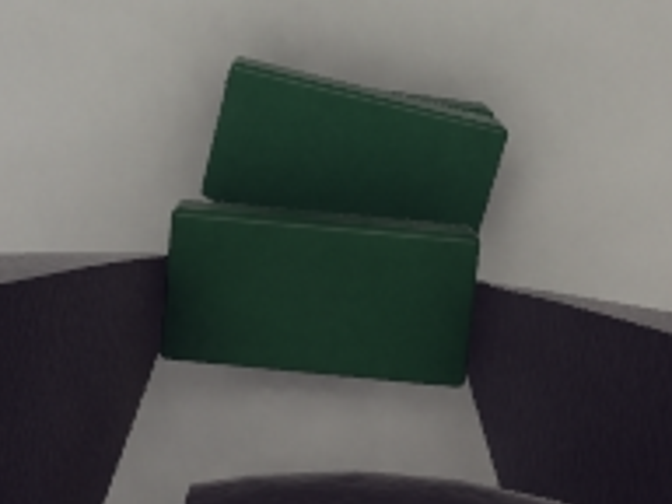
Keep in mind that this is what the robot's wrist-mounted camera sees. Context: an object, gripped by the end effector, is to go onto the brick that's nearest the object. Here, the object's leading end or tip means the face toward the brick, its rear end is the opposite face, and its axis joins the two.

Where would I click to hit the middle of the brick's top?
(353, 164)

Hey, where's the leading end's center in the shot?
(318, 283)

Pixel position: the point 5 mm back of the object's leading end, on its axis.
(318, 295)

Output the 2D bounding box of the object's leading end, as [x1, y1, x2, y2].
[165, 196, 473, 369]

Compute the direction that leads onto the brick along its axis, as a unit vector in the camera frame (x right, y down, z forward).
[0.02, -0.18, 0.98]

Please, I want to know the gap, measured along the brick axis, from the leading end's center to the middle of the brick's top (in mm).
7.1

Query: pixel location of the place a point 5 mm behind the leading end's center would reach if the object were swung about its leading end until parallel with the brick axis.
(318, 299)

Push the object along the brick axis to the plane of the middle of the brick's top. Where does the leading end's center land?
(317, 263)

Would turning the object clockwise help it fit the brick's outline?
Yes.

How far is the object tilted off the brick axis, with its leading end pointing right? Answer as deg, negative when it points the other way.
-0.7

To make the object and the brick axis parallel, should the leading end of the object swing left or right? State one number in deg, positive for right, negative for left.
0.7

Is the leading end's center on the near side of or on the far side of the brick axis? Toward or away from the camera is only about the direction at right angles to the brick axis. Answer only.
far side

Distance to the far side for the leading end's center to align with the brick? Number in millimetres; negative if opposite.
-15.0

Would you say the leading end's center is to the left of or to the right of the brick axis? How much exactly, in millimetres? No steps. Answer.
6.5 mm left

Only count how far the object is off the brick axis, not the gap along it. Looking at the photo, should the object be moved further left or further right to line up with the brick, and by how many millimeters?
Further right, 6.5 mm

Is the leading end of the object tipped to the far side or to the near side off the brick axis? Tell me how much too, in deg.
6.4° to the far side

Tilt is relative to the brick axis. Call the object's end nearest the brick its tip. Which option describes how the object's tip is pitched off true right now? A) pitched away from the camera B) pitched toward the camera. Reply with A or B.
A
